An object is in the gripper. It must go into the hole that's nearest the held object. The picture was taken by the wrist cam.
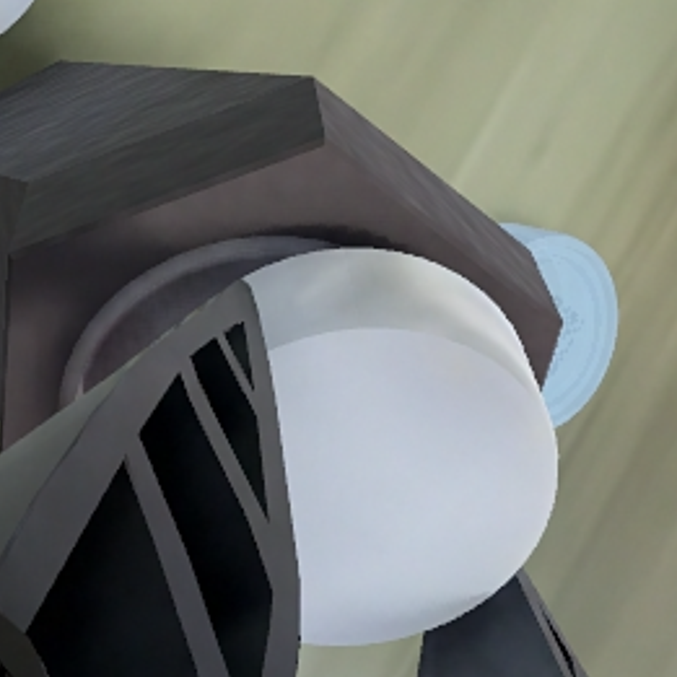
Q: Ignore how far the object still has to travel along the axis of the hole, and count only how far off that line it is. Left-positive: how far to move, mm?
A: 6.5 mm
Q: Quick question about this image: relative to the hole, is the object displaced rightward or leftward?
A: It's displaced rightward.
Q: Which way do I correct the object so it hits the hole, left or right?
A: left
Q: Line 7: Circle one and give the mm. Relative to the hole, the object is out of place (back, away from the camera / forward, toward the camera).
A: Forward, toward the camera, 3.5 mm
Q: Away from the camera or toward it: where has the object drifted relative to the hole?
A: Toward it
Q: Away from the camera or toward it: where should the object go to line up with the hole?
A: Away from it
